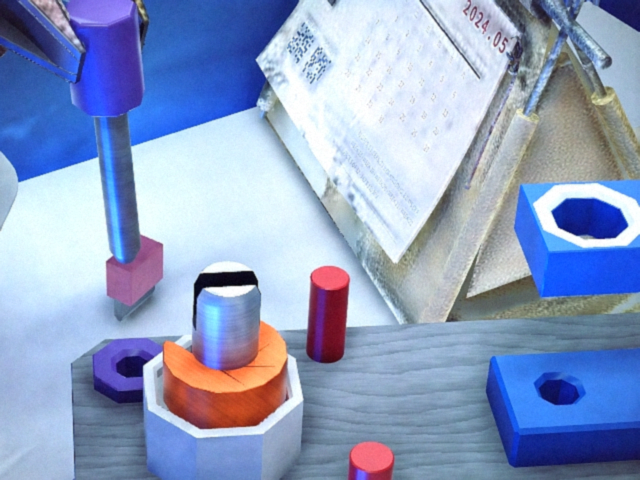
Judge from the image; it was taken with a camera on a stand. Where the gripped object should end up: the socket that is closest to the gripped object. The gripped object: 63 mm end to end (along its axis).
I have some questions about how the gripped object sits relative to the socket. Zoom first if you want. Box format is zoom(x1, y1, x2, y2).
zoom(0, 120, 360, 480)
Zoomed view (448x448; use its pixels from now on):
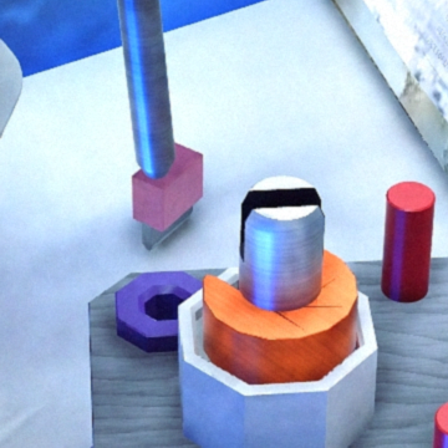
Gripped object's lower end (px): (157, 172)
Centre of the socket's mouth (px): (165, 302)
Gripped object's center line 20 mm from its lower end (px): (147, 80)
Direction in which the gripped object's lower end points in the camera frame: [0.02, 0.79, 0.61]
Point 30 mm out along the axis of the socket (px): (162, 171)
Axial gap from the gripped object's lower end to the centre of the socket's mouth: 27.9 mm
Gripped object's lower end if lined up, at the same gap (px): (162, 181)
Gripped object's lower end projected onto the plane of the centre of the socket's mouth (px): (160, 294)

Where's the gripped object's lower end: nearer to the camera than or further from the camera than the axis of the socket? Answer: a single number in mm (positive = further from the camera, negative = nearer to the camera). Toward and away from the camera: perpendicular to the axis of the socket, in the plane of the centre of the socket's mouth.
2.4

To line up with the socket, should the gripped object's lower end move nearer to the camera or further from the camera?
Nearer

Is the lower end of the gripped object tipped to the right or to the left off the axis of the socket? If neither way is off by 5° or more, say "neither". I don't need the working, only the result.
neither

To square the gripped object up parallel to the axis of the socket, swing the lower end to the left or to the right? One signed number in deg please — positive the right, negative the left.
-3.8
